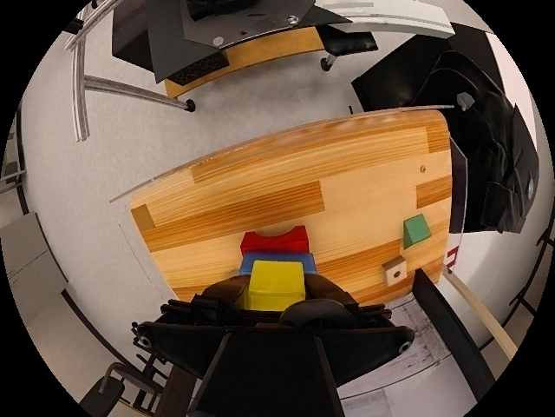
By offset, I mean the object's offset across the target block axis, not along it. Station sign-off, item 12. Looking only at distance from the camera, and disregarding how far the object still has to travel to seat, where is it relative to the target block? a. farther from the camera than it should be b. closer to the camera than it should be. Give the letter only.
b
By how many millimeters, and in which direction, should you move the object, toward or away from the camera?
20.7 mm away from the camera
